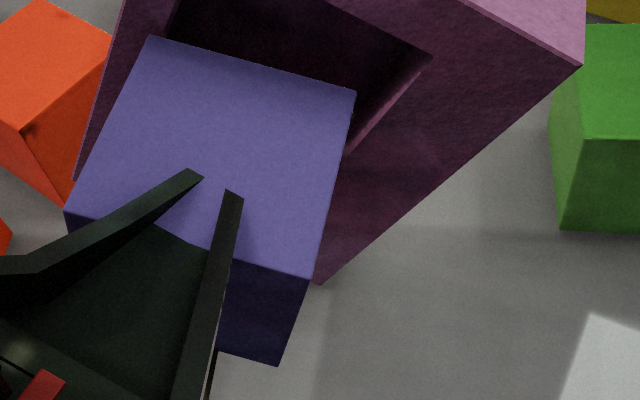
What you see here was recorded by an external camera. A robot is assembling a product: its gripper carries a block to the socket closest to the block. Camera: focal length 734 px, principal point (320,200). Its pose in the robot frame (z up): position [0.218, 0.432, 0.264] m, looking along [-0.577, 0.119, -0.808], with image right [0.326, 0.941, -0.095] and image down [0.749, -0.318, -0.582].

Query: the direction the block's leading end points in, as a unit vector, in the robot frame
[-0.85, 0.52, 0.00]
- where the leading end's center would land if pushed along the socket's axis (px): (245,124)
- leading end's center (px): (244,127)
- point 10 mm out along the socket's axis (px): (266,101)
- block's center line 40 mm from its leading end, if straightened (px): (203,236)
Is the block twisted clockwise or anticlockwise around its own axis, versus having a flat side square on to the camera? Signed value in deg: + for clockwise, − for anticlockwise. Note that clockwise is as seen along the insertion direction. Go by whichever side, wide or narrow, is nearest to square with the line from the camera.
-7
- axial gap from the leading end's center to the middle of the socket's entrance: 1.1 mm
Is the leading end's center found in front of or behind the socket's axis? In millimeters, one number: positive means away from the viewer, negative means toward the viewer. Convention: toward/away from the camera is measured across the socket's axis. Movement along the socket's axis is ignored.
26.2
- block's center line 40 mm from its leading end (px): (205,236)
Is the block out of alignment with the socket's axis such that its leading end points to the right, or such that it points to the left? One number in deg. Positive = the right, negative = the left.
0
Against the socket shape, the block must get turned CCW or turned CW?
CW
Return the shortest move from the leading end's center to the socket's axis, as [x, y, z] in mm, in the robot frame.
[6.9, 11.0, 22.9]
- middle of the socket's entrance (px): (275,74)
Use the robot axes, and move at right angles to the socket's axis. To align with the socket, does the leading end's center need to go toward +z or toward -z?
+z
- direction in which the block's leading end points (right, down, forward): [0.22, -0.80, 0.56]
